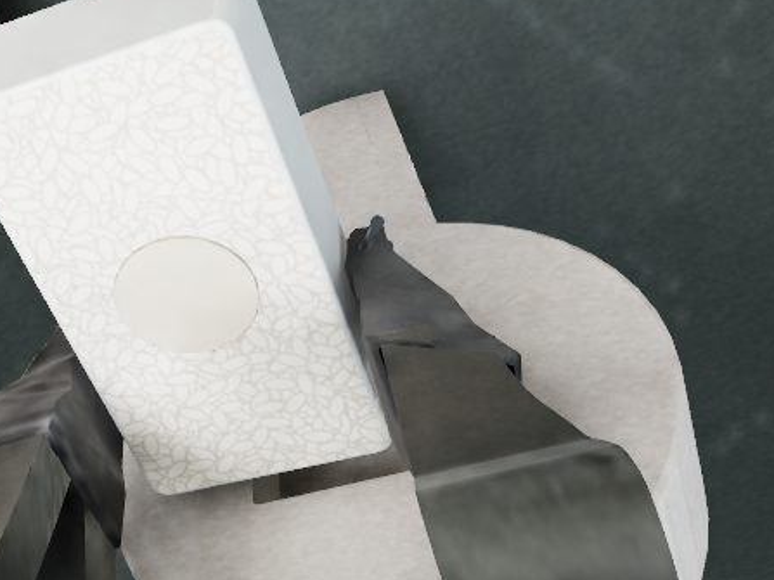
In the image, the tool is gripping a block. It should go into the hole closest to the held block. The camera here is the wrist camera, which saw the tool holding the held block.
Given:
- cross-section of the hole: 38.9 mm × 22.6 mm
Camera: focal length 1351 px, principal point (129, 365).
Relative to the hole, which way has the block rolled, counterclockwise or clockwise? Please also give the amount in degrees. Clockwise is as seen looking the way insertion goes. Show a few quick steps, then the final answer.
Across its leading end, its midline runs from (164, 452) to (391, 402)
Matched to the hole, that would run from (164, 454) to (391, 400)
So it's rolled about 1° clockwise
=> clockwise, 1°
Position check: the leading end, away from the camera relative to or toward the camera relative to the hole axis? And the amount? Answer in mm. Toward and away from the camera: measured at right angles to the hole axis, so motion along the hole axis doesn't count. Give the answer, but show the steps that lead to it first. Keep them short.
Leading end at (274, 428), hole at (375, 418)
Gap along the axis ≈ 3.4 mm
Pushed straight in, it lands at (281, 442)
Its miss has a component of 17.1 px away from the camera
Scale that way ≈ 4.82 px/mm
Offset = 17.1 / 4.82 = 3.5 mm
=> away, 3.5 mm
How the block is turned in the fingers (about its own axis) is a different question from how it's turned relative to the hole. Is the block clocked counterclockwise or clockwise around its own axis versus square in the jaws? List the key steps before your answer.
Across its leading end, its midline runs from (164, 452) to (391, 402)
Square in the fingers, that would run from (164, 455) to (391, 399)
So it's rolled about 2° clockwise
=> clockwise
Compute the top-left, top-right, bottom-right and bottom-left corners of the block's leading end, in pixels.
(169, 407), (388, 357), (394, 451), (158, 500)
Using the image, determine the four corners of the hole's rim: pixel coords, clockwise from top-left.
(250, 394), (495, 333), (518, 446), (252, 505)
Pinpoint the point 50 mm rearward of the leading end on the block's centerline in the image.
(152, 158)
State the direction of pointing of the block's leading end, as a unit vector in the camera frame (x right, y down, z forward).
[0.38, 0.72, 0.58]
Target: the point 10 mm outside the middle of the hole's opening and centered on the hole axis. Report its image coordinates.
(356, 374)
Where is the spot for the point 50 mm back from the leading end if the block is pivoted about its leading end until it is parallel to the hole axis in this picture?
(149, 178)
